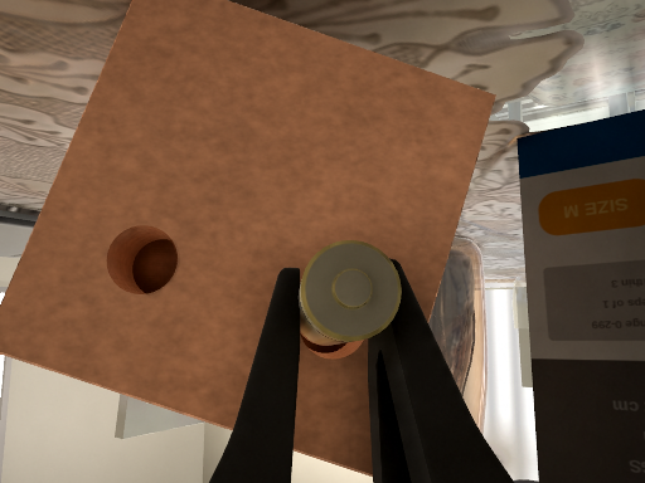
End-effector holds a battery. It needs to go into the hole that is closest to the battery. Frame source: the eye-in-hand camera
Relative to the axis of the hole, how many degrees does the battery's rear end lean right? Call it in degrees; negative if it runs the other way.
0
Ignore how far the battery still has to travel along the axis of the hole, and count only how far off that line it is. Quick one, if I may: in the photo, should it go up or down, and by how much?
Down, 2 mm
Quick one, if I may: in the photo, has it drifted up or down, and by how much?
Up, 2 mm
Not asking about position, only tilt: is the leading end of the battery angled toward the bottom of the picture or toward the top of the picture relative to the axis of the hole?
down
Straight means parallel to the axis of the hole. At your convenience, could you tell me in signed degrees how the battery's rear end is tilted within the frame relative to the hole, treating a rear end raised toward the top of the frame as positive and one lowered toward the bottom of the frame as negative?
+4°
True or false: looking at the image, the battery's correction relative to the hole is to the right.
True
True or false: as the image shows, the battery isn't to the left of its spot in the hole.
False
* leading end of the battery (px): (325, 314)
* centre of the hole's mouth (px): (333, 324)
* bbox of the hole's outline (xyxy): [299, 289, 366, 358]
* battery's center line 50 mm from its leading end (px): (353, 287)
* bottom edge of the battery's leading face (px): (325, 345)
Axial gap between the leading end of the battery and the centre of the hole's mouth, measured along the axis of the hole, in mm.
Can't tell exactly from nearly end-on: roughly 0 to 12 mm. A side view would settle it.
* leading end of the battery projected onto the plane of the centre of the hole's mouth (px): (324, 314)
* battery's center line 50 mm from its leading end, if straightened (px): (356, 310)
